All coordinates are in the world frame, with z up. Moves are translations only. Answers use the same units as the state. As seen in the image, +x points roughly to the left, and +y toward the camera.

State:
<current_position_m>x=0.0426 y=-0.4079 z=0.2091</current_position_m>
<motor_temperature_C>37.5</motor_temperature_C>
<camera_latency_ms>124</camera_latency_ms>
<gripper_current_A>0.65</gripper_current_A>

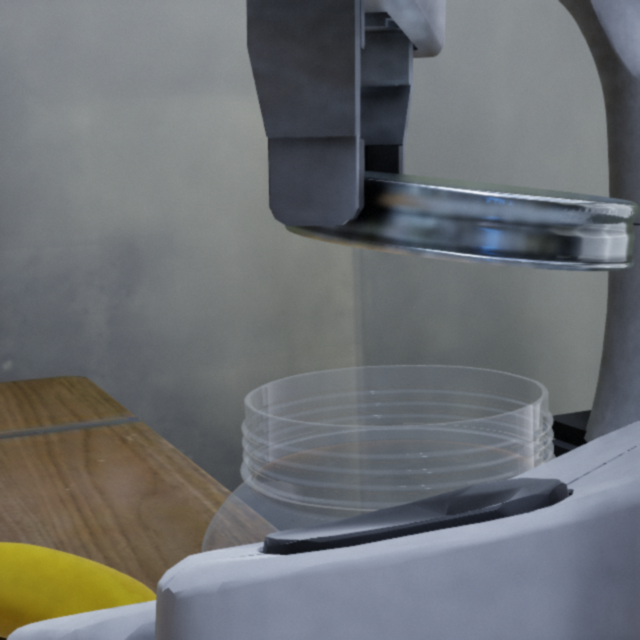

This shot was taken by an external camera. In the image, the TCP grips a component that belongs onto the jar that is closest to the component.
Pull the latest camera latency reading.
124 ms

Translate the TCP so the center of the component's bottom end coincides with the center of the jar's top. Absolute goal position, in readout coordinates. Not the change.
x=0.0581 y=-0.4143 z=0.1723

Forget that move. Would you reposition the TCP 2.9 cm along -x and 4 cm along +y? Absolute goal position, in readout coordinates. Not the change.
x=0.0136 y=-0.3679 z=0.2091
